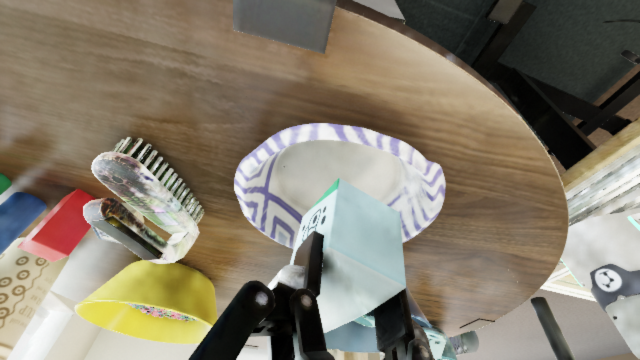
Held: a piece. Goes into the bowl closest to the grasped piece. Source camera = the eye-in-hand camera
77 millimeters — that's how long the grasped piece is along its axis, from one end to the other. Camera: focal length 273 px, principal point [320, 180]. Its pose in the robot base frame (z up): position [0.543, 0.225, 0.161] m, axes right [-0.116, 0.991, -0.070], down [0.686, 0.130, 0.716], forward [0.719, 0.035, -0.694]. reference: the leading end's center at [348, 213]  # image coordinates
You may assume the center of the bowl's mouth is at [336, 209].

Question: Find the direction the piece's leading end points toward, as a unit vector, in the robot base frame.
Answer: [0.04, 0.10, -0.99]

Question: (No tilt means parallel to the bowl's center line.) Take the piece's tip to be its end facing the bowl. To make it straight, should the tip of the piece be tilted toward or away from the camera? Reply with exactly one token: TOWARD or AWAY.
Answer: TOWARD

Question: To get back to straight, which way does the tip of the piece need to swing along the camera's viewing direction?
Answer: Toward the camera

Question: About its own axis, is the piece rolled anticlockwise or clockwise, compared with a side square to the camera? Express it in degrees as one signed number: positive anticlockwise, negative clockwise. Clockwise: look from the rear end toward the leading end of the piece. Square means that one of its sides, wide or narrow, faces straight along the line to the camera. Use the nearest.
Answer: -30

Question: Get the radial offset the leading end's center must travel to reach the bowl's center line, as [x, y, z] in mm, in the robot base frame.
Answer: [2.7, -8.3, 0.0]

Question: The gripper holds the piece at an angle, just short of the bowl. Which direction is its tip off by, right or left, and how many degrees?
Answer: Right, 5 degrees

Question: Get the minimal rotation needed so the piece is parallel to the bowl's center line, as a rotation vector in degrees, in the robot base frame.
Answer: [-6, 3, 0]

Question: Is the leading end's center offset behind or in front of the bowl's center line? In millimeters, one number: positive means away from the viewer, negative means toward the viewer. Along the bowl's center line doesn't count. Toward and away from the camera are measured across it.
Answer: -1.3

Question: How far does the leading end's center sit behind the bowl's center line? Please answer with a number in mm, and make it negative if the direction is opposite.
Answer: -1.3

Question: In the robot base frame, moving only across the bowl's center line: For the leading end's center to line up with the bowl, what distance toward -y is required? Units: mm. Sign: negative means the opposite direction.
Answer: 8.3

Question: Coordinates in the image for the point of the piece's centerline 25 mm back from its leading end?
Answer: [345, 243]

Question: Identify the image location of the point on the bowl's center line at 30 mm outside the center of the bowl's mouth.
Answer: [335, 245]

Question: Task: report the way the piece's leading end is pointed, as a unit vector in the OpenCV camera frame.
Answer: [0.16, -0.67, 0.73]

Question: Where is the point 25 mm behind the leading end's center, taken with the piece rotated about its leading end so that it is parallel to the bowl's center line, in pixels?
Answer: [349, 244]

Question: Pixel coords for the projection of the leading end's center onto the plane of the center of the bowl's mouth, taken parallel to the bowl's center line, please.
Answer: [348, 208]

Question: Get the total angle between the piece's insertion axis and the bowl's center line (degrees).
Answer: 6
